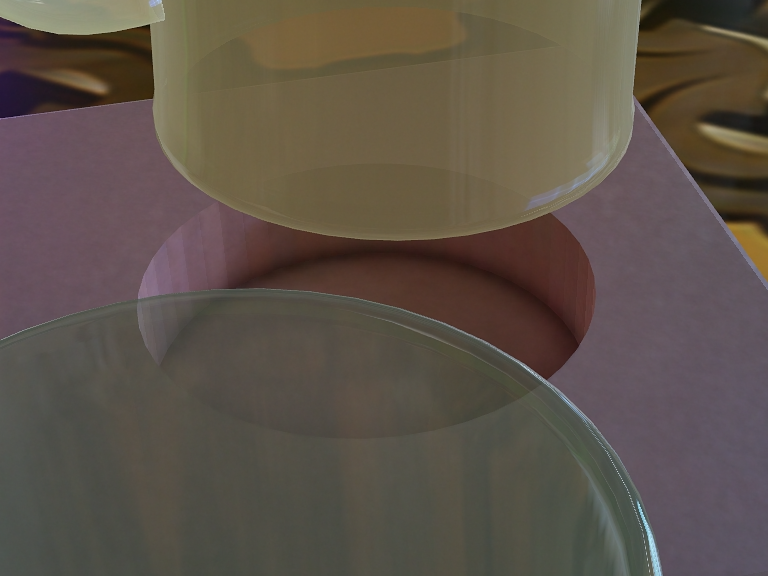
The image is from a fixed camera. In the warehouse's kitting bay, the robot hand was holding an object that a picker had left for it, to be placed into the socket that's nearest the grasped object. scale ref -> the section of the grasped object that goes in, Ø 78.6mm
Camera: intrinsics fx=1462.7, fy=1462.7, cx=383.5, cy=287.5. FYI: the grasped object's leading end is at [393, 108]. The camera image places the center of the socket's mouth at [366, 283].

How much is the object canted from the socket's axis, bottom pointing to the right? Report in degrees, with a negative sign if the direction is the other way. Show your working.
Bottom at [393, 108]
10 mm back along its center line: [394, 54]
If it were straight, that would be at [391, 54]
The difference has a component of 2.4 px to the right
At about 6.18 px/mm, that's 2.4 / 6.18 = 0.4 mm
Its rear end leans asin(0.4 / 10) = 2° that way, so its bottom points to the left
Final answer: -2
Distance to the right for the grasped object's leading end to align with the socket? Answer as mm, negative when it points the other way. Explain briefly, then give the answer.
Bottom at [393, 108], socket at [366, 283]
Gap along the axis ≈ 33.5 mm
Pushed straight in, it lands at [398, 271]
Its miss has a component of 33.3 px to the right
Scale that way ≈ 5.59 px/mm
Offset = 33.3 / 5.59 = 6.0 mm
Final answer: -6.0
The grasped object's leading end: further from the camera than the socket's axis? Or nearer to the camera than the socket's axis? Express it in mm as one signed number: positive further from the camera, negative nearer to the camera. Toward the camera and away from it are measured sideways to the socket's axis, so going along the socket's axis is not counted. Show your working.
Bottom at [393, 108], socket at [366, 283]
Gap along the axis ≈ 33.5 mm
Pushed straight in, it lands at [398, 271]
Its miss has a component of 10.8 px further from the camera
Scale that way ≈ 3.3 px/mm
Offset = 10.8 / 3.3 = 3.3 mm
Final answer: +3.3
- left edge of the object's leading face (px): [155, 110]
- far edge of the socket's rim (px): [362, 163]
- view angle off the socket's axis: 54°
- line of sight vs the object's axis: 60°
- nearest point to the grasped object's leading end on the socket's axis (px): [357, 119]
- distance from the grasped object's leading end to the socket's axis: 6.8 mm
